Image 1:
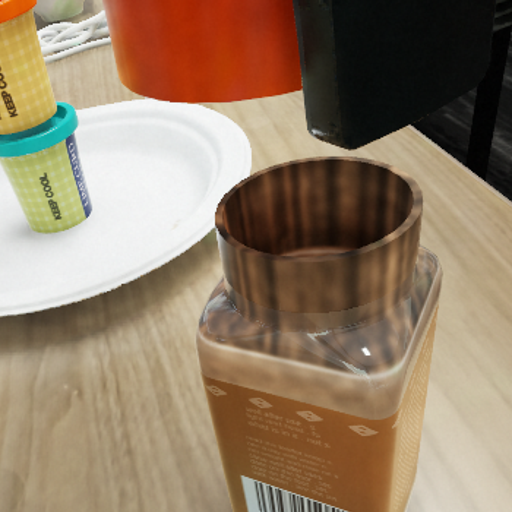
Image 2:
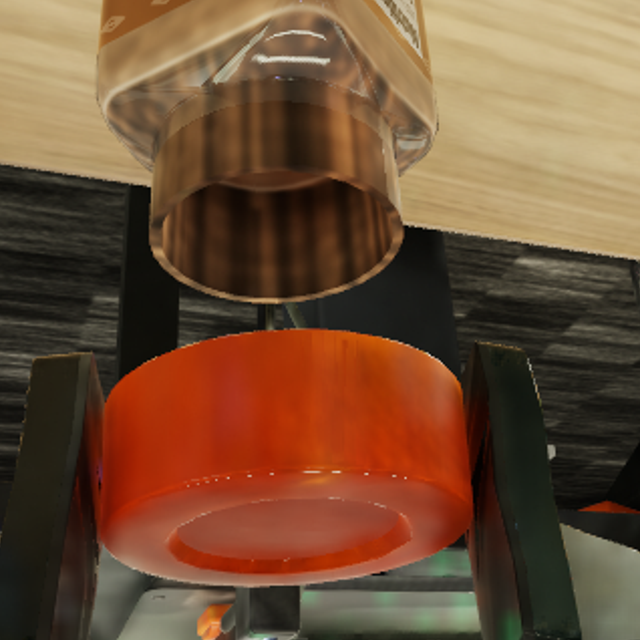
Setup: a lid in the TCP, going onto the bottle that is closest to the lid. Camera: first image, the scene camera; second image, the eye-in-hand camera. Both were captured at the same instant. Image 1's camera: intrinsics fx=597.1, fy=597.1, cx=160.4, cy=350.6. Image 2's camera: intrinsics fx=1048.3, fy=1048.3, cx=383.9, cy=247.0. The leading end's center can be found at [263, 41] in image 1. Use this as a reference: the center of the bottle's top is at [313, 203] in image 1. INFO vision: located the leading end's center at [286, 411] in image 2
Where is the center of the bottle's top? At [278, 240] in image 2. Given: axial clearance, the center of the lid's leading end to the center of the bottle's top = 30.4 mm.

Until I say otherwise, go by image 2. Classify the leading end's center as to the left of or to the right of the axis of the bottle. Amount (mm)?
right, 0.3 mm
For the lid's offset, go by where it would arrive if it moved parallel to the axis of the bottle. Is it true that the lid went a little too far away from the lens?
No
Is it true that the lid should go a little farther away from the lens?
Yes
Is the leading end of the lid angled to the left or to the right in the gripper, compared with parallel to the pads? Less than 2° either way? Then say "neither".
neither
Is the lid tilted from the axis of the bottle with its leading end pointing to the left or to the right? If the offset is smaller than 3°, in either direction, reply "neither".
neither
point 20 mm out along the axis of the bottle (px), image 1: [310, 94]
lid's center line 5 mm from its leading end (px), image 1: [260, 4]
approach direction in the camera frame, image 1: [0.20, 0.72, 0.66]
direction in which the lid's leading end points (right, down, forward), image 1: [0.20, 0.72, 0.66]
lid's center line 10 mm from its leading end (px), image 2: [288, 488]
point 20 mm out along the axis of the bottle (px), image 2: [282, 363]
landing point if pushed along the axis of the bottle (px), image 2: [279, 211]
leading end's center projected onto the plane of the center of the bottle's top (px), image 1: [277, 219]
